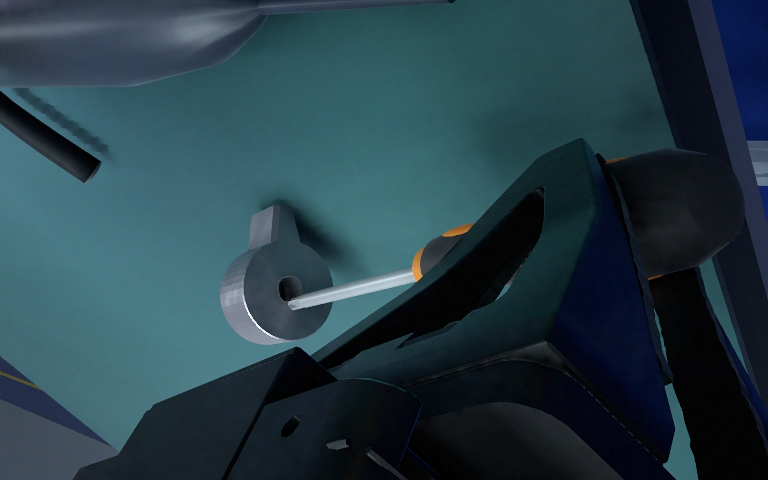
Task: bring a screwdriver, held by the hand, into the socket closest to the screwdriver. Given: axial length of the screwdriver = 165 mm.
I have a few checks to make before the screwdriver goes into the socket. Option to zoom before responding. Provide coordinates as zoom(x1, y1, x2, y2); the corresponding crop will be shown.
zoom(230, 250, 330, 350)
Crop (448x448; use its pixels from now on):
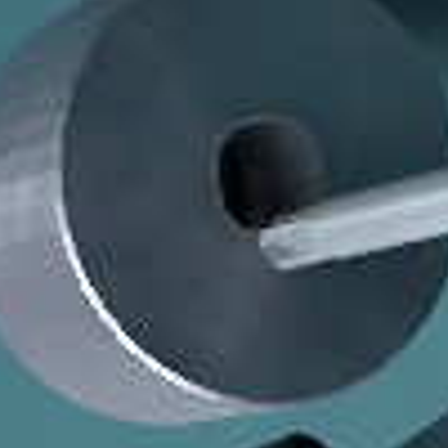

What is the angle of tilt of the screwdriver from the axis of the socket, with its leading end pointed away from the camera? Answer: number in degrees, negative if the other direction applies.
+1

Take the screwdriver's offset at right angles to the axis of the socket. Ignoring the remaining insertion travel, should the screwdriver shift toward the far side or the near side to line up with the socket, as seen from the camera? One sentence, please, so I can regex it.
It should shift toward the far side.

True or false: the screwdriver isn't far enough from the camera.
True
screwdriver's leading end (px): (268, 245)
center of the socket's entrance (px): (268, 176)
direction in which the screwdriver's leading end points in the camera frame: [-0.53, 0.17, 0.83]
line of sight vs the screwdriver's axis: 26°
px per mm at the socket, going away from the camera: 12.3
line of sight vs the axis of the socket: 28°

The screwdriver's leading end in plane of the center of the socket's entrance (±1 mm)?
yes
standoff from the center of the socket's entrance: 0.5 mm
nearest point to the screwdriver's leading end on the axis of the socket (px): (271, 176)
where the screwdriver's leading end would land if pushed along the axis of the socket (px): (265, 245)
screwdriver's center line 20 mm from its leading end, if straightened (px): (401, 213)
